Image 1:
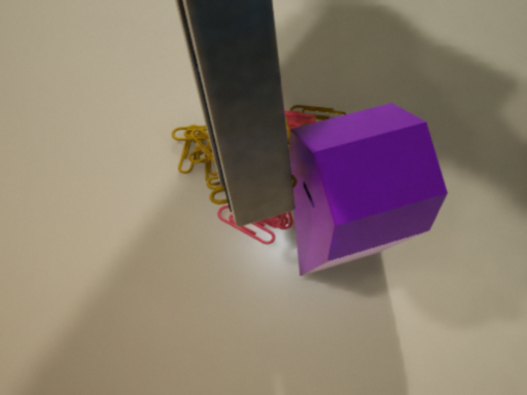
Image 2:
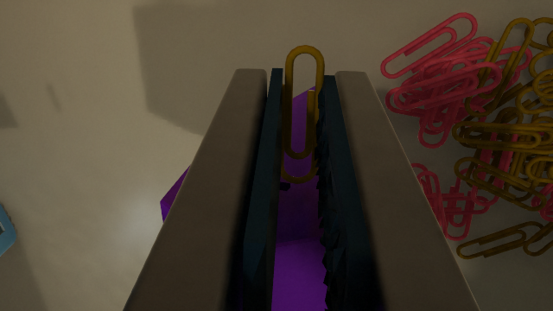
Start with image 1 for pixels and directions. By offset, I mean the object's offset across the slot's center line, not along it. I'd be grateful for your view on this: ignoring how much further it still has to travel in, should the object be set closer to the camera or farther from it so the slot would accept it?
closer

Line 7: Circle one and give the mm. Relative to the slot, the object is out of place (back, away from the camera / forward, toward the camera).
Back, away from the camera, 2.7 mm

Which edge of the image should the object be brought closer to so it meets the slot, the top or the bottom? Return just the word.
bottom

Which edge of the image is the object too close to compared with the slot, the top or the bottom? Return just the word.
top
